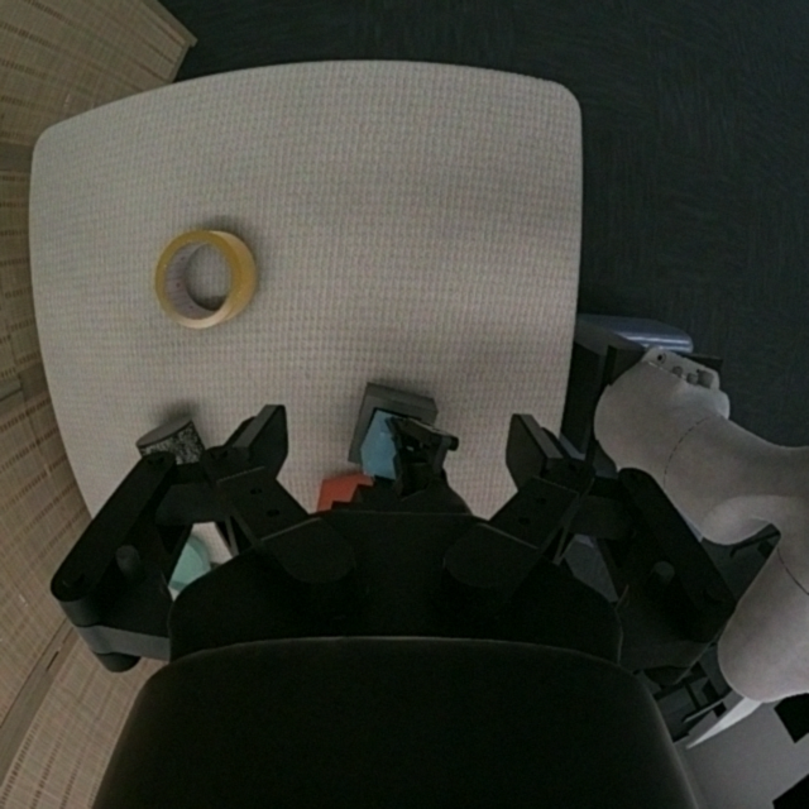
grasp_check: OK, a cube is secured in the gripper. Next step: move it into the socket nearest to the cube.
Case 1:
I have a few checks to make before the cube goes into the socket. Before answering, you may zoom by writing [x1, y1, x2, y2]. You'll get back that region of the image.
[300, 360, 430, 490]
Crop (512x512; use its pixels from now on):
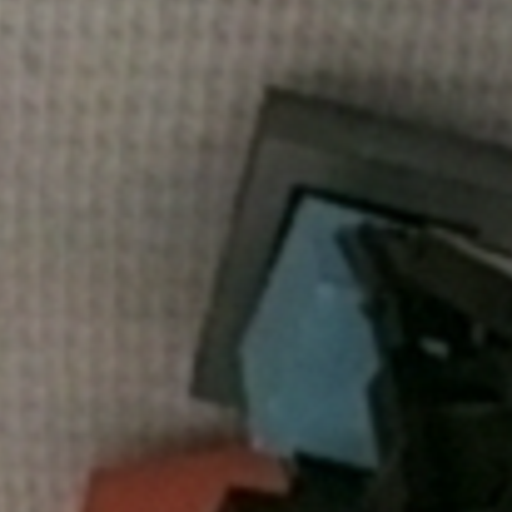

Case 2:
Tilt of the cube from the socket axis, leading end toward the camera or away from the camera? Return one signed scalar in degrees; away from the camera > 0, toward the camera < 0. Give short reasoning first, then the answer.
If it were straight, the cube would be seen about 26° from end-on
It's seen about 29° from end-on
Its rear end leans 29 - 26 = 3° away from the camera, so its leading end points toward the camera
Answer: -3

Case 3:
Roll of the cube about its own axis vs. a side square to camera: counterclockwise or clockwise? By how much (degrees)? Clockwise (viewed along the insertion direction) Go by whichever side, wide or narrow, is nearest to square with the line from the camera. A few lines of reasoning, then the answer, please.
Across its leading end, its midline runs from (271, 273) to (439, 323)
Square to the camera, that would run from (267, 318) to (444, 278)
So it's rolled about 33° clockwise
Answer: Clockwise, 33°

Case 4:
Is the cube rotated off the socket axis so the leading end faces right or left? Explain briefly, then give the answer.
Leading end at (356, 298)
30 mm back along its center line: (369, 353)
If it were straight, that would be at (358, 349)
The difference has a component of 10.2 px right
At about 3.85 px/mm, that's 10.2 / 3.85 = 2.6 mm
Its rear end leans asin(2.6 / 30) = 5° that way, so its leading end points left
Answer: Left
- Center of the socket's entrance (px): (360, 291)
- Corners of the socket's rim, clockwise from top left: (291, 182), (481, 229), (426, 393), (244, 350)
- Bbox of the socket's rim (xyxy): [244, 182, 481, 393]

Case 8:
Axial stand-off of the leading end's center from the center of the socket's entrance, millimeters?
Can't tell exactly at this size: probably 0 to 35 mm. A closer look would help.
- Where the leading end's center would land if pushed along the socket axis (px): (356, 291)
